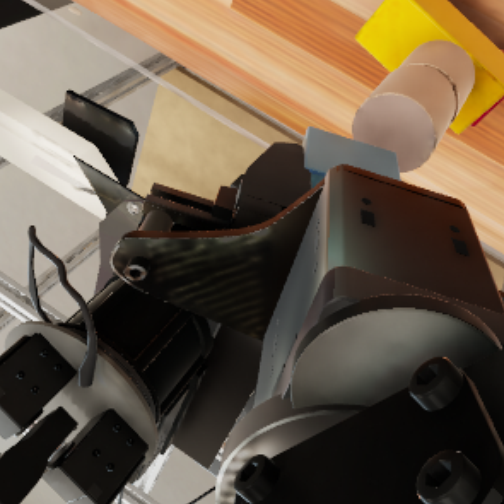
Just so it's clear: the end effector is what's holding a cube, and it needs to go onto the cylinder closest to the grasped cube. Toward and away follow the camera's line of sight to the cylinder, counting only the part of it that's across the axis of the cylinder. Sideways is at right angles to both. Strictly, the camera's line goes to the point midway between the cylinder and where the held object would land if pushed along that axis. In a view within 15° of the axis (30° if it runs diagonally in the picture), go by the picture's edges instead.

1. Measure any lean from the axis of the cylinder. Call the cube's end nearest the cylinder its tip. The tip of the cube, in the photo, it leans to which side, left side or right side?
left

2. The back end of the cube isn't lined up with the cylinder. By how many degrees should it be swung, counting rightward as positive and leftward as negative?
-16.9°

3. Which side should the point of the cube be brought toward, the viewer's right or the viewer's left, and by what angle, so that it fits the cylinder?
The viewer's right, 16.9°

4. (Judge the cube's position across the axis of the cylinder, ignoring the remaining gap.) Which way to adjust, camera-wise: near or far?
Near.

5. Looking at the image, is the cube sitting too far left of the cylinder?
Yes

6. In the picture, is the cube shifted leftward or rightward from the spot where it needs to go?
It's shifted leftward.

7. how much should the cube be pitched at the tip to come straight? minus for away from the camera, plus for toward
+11.2°

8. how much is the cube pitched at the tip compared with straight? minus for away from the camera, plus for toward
-11.2°

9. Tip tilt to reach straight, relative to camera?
11.2° toward the camera.
